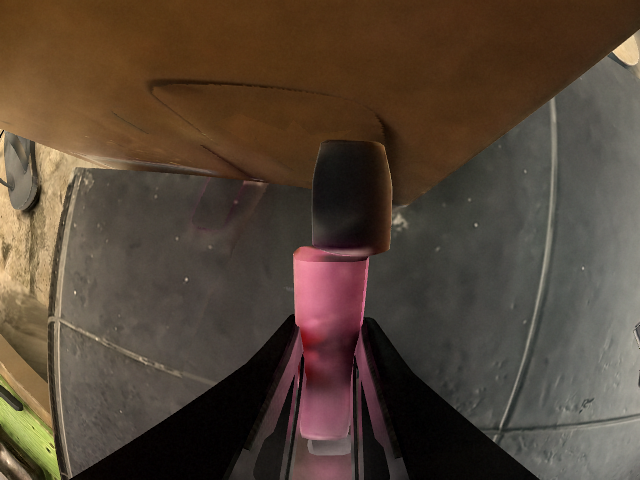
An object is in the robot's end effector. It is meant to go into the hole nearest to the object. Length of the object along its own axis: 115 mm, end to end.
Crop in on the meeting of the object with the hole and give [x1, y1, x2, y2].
[200, 240, 440, 480]
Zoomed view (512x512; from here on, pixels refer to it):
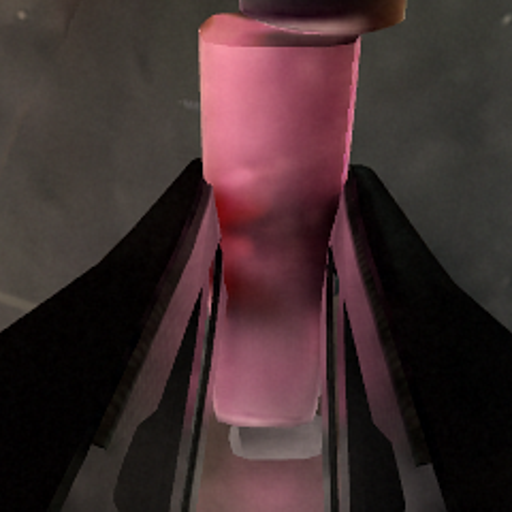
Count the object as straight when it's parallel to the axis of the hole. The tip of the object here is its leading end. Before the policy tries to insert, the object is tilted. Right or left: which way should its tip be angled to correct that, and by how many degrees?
Right, 4 degrees
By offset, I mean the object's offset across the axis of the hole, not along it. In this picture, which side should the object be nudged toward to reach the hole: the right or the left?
It should be nudged toward the right.
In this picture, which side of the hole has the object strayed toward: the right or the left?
It has strayed toward the left.
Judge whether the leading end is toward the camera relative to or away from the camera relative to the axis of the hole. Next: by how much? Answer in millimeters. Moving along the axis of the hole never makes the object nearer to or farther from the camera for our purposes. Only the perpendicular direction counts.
Toward, 2 mm
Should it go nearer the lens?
No
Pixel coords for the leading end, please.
x=265, y=406
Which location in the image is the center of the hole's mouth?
x=278, y=435
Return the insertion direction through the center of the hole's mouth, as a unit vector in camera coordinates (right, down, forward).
[0.06, 0.90, 0.42]
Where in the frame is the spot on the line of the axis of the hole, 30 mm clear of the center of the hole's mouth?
x=273, y=364
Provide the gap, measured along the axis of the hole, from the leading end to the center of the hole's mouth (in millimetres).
18 mm
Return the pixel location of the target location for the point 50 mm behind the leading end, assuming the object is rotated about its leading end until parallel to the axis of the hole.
x=249, y=240
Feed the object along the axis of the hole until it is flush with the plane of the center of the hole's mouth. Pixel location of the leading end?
x=269, y=444
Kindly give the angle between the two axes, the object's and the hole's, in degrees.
4°
